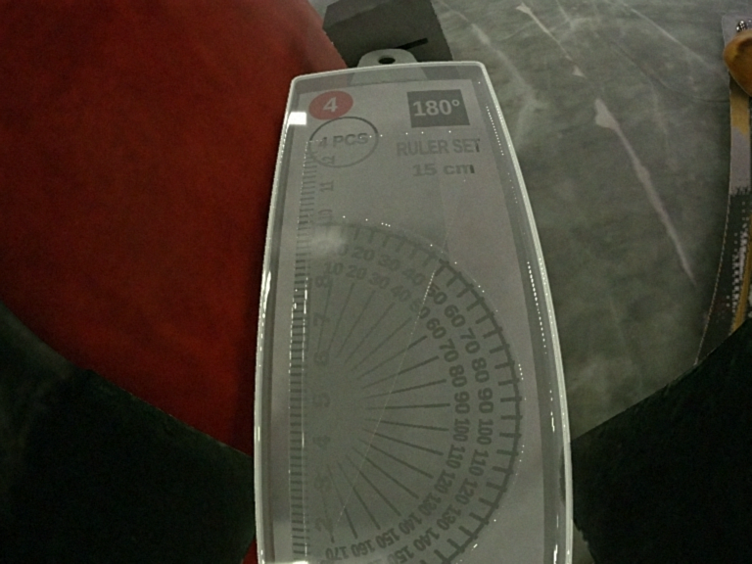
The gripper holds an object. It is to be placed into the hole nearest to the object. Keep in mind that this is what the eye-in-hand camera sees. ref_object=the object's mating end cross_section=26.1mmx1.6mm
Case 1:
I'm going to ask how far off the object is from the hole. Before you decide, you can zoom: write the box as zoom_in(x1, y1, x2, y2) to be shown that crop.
zoom_in(260, 0, 520, 260)
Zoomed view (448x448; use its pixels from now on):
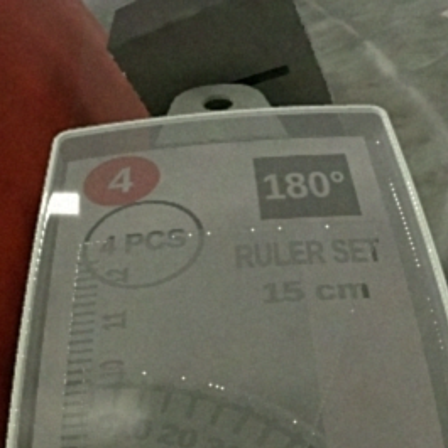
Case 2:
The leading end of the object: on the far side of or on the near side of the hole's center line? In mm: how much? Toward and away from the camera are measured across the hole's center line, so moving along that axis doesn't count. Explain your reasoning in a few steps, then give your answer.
Leading end at (217, 86), hole at (235, 86)
Gap along the axis ≈ 3.5 mm
Pushed straight in, it lands at (216, 80)
Its miss has a component of 7.4 px to the near side
Scale that way ≈ 3.4 px/mm
Offset = 7.4 / 3.4 = 2.2 mm
=> 2.2 mm to the near side
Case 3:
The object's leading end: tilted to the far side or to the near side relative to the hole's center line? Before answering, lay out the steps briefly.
If it were straight, the object would be seen about 30° from end-on
It's seen about 32° from end-on
Its rear end leans 32 - 30 = 2° to the far side, so its leading end points to the near side
=> near side
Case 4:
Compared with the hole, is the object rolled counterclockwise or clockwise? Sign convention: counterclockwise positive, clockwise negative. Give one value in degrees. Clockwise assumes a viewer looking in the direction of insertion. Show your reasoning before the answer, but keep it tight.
Across its leading end, its midline runs from (187, 89) to (247, 84)
Matched to the hole, that would run from (189, 96) to (245, 77)
So it's rolled about 18° clockwise
=> -18
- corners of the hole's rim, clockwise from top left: (180, 100), (286, 63), (290, 73), (185, 109)
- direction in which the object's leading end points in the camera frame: [-0.02, -0.93, 0.38]
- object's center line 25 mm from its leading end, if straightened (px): (220, 144)
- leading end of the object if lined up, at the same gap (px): (235, 93)
